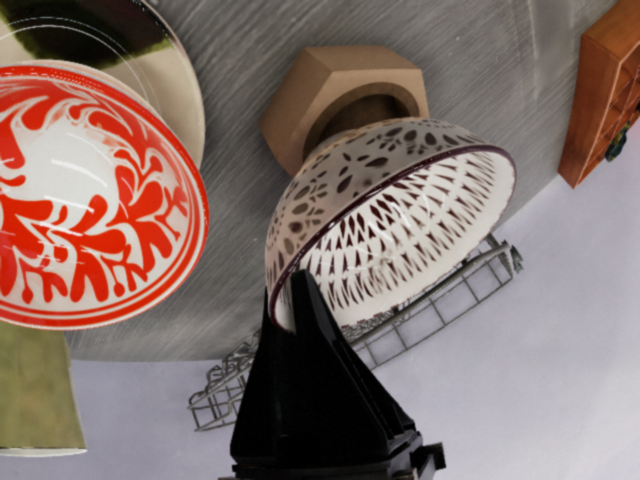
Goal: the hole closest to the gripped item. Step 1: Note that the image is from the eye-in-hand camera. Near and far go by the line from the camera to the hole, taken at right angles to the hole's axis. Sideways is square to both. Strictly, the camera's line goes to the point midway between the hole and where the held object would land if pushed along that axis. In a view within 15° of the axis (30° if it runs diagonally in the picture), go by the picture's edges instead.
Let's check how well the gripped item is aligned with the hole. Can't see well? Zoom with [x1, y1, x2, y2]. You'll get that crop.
[190, 40, 440, 290]
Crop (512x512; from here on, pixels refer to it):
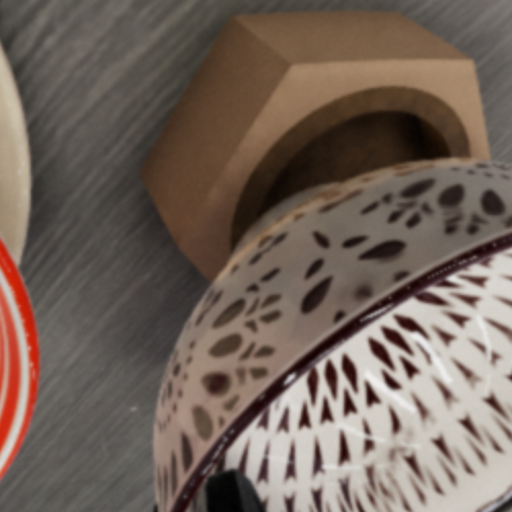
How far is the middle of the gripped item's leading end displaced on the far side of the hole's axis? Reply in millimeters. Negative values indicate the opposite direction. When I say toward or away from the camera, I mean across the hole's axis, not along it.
2.7
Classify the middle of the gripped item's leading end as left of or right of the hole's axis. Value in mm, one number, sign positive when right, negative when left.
-17.2
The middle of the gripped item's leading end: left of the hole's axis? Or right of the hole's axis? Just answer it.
left
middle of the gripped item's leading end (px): [312, 262]
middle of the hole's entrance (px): [359, 209]
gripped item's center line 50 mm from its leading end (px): [421, 417]
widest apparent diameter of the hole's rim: 223 px
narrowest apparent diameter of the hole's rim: 148 px
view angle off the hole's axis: 49.8°
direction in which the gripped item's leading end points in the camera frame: [-0.40, -0.76, 0.52]
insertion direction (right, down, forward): [-0.41, -0.77, 0.49]
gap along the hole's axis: 1.6 mm
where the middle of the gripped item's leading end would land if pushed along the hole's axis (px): [309, 257]
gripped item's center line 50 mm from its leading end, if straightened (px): [422, 420]
